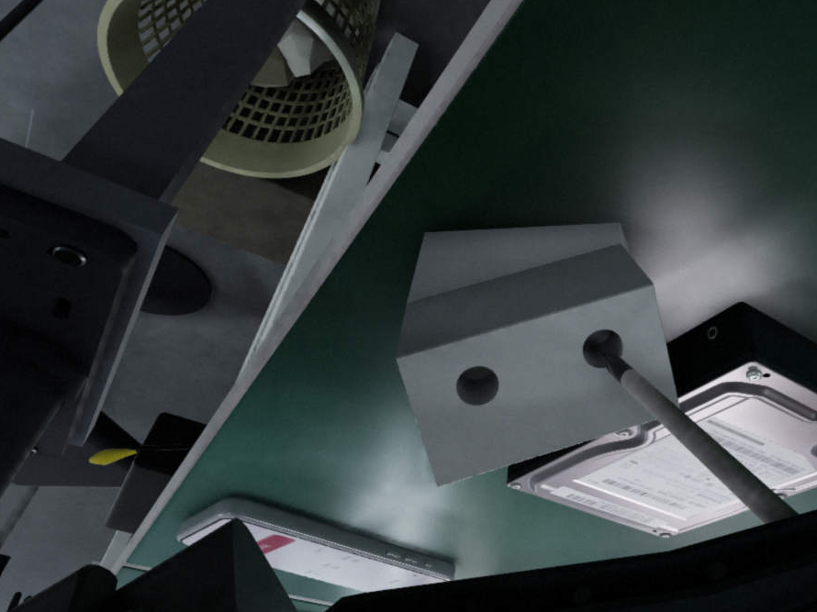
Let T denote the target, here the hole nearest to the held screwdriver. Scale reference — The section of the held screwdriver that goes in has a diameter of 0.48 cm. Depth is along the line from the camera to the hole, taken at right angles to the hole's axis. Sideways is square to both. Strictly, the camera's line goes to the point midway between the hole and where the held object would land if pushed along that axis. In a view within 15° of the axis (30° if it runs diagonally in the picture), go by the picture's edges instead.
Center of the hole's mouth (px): (603, 348)
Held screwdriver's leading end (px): (604, 355)
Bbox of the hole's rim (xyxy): [582, 329, 623, 368]
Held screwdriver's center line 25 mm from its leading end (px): (654, 400)
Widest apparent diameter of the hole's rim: 42 px
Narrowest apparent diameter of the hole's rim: 37 px
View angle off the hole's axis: 29 degrees
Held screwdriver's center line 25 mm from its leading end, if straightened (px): (629, 409)
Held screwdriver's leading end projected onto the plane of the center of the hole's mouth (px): (602, 351)
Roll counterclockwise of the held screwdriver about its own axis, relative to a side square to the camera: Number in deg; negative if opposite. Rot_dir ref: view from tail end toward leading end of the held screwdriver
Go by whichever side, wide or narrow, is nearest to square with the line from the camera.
-31
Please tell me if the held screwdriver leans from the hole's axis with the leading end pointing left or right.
Left
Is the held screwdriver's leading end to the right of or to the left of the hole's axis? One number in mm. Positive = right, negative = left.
-0.4
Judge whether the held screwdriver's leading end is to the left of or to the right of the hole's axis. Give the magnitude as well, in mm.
0.4 mm left
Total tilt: 13 degrees
